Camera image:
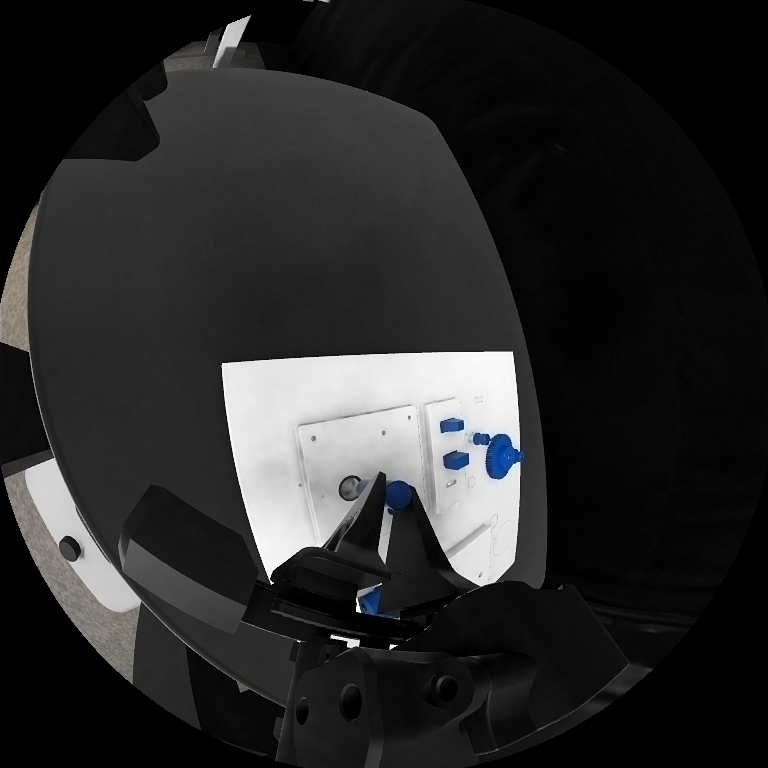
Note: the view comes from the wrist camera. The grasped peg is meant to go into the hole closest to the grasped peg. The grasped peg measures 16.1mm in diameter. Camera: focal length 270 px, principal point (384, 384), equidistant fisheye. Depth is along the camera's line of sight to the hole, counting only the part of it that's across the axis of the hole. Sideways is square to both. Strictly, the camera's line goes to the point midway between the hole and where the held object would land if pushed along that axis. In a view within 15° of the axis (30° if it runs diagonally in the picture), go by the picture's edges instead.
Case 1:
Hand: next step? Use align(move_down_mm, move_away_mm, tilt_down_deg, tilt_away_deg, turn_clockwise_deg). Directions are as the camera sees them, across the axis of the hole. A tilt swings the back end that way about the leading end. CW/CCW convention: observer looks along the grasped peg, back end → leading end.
align(4.5, 5.0, 5, 17, 0)
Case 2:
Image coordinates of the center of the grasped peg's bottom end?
(367, 489)
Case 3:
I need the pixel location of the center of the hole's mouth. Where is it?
(350, 488)
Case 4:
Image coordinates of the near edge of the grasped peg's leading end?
(356, 485)
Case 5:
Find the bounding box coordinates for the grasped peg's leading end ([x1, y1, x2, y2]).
[355, 478, 377, 501]
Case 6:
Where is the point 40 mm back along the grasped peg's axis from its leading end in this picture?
(391, 494)
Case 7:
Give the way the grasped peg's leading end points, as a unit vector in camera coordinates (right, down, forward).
[-0.39, 0.29, 0.87]
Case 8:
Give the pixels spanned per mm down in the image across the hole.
1.3
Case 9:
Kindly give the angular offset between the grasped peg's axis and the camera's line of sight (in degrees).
20 degrees
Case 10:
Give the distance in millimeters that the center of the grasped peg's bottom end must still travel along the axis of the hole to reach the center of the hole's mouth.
26 mm
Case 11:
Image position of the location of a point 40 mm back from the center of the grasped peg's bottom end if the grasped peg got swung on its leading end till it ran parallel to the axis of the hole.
(404, 506)
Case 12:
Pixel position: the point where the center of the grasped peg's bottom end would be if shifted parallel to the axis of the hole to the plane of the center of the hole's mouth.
(348, 481)
